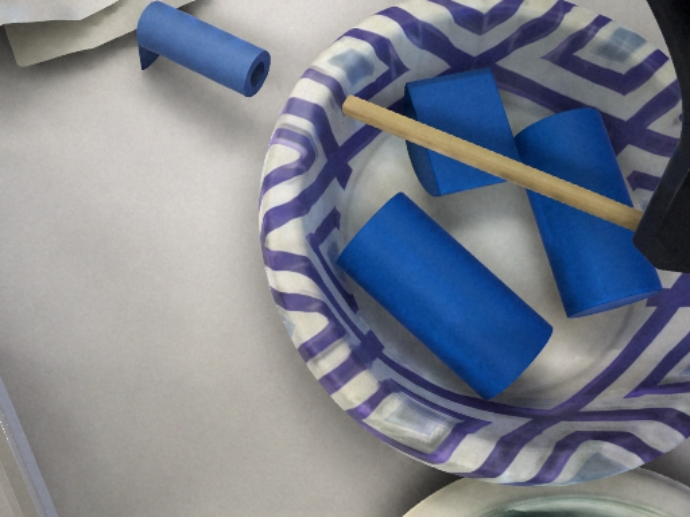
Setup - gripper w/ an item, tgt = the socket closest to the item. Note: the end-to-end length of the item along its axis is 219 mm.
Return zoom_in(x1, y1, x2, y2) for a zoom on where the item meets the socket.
zoom_in(210, 0, 440, 230)
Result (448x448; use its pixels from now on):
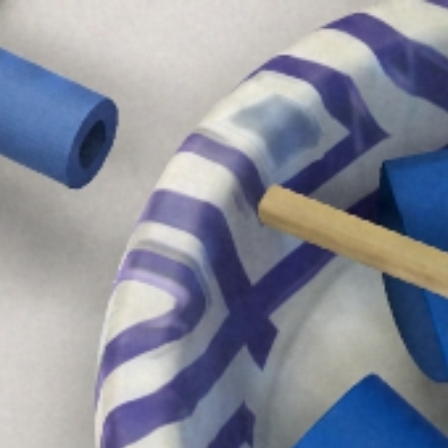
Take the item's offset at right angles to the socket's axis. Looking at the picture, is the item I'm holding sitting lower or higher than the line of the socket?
higher
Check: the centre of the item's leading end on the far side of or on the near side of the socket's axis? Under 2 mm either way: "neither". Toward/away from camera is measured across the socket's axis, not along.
Near side
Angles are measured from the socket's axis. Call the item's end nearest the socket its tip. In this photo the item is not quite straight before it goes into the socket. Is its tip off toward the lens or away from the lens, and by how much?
Away from the lens, 6°
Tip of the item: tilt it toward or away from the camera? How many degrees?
Toward, 6°
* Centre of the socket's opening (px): [92, 144]
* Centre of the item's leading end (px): [266, 203]
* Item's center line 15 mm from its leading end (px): [357, 239]
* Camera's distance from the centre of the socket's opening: 24.2 cm
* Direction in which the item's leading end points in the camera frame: [-0.86, -0.41, 0.31]
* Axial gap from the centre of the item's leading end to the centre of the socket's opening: 31.1 mm
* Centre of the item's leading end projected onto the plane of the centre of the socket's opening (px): [84, 118]
